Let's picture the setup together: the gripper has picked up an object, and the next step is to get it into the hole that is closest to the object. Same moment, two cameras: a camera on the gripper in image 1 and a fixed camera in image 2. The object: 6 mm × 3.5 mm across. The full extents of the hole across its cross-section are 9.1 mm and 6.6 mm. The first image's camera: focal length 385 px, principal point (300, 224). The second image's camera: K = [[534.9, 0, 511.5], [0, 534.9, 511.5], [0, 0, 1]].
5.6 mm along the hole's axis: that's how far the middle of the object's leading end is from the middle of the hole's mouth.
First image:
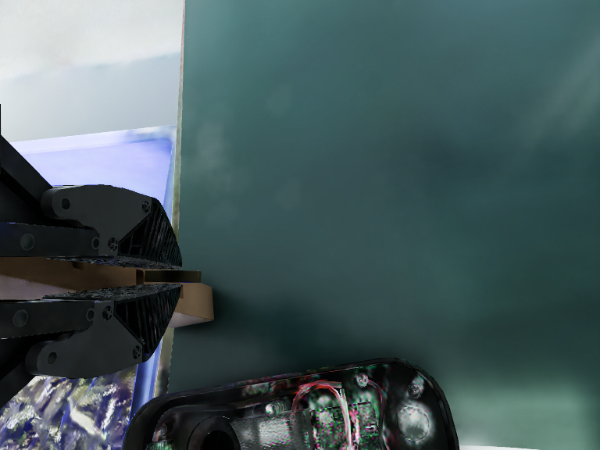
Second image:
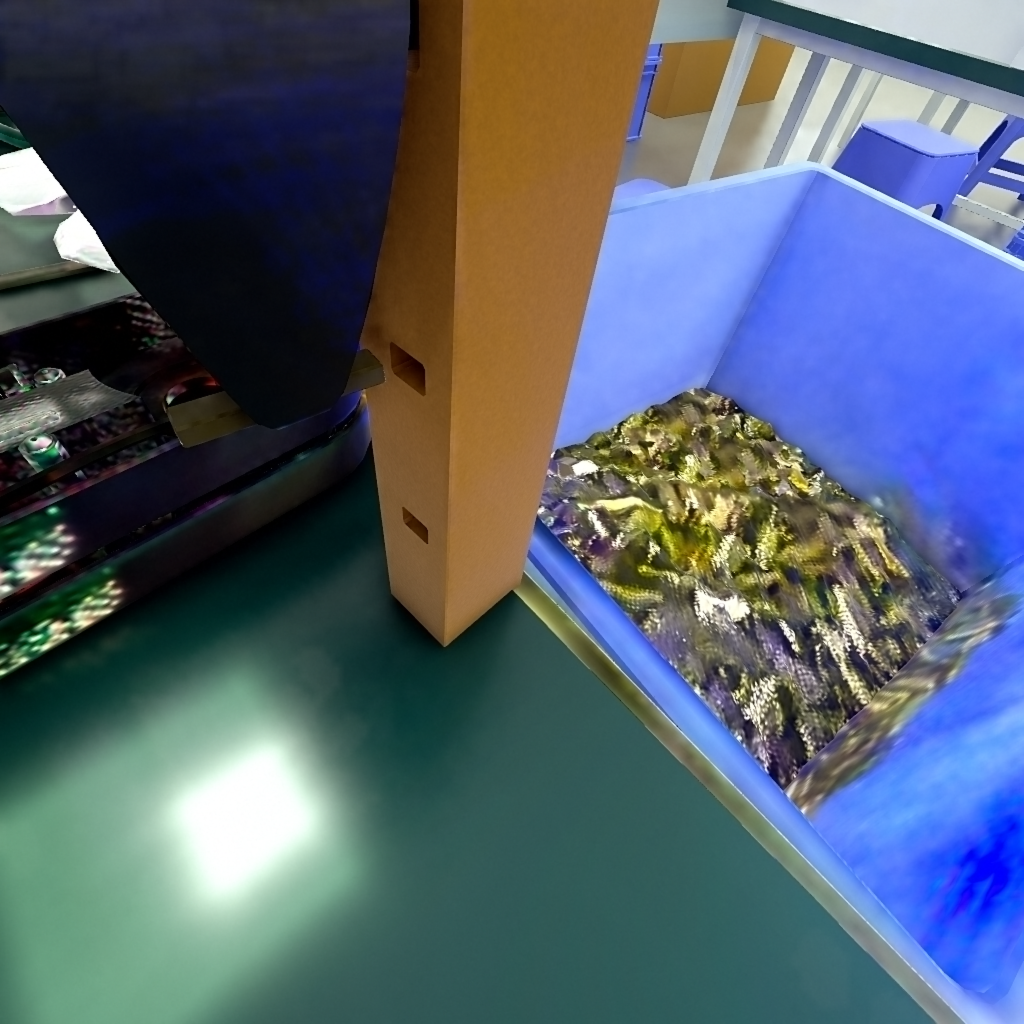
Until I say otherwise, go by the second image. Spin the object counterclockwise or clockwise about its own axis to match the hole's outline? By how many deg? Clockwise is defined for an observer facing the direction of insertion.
Clockwise, 6 deg
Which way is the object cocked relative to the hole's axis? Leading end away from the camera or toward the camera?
Toward
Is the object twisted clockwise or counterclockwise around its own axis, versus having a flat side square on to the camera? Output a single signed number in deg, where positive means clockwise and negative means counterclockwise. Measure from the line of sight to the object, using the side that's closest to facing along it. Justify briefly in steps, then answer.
Across its leading end, its midline runs from (375, 355) to (378, 374)
Square to the camera, that would run from (373, 353) to (381, 375)
So it's rolled about 33° clockwise
Final answer: 33
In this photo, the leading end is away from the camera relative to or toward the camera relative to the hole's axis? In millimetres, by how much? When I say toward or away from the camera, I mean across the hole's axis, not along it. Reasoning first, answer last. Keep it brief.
The second image: leading end at (377, 364), hole at (407, 369)
The first image: leading end at (146, 276), hole at (139, 278)
Let g be the gap along the axis, d the offset away from the second image's camera, and s the offset downward in the second image
s ≈ -2.6 mm
In the second image it looks 4.0 mm out along the axis: 0.87 g + 0.49 d + 0.01 s = 4.0
In the first image it looks -0.4 mm across the axis (down is positive): 0.91 d - 0.42 s = -0.4
Solving: g = 5.6 mm, d = -1.6 mm
Final answer: Toward, 1.6 mm
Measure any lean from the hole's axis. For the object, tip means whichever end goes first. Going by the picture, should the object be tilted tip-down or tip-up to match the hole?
tip-up
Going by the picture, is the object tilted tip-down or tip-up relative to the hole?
tip-down
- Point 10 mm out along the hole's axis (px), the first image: (157, 274)
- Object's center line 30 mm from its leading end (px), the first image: (199, 276)
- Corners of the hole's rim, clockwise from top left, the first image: (136, 268), (143, 271), (143, 287), (136, 285)
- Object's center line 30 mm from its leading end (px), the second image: (174, 428)
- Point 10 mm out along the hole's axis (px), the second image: (358, 393)
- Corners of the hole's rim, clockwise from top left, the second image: (389, 339), (425, 366), (425, 398), (391, 372)
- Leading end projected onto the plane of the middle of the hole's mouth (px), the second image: (404, 352)
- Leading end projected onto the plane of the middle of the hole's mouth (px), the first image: (136, 278)
